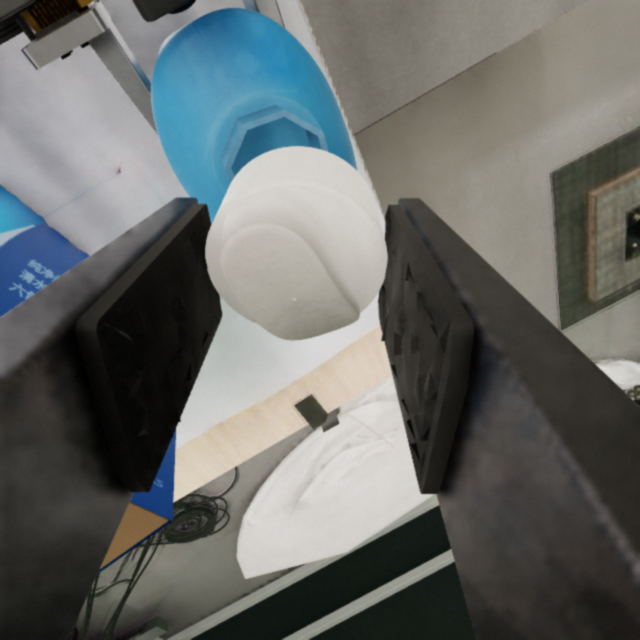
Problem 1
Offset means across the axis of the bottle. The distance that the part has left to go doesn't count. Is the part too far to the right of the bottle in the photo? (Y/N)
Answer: N

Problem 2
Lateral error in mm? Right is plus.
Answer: -0.7 mm

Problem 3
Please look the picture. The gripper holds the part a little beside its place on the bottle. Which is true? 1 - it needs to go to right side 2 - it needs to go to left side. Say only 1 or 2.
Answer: 1

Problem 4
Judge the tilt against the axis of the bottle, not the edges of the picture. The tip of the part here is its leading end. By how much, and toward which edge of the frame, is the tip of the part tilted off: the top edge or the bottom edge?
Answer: 10° toward the top edge

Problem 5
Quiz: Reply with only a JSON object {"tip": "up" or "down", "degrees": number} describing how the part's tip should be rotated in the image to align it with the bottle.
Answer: {"tip": "down", "degrees": 10}

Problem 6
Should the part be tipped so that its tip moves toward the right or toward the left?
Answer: Its tip should move toward the left.

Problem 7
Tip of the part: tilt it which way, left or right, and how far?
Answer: 16° to the left

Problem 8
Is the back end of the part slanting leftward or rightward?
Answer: It slants leftward.

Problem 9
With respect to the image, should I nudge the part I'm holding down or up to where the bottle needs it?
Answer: up
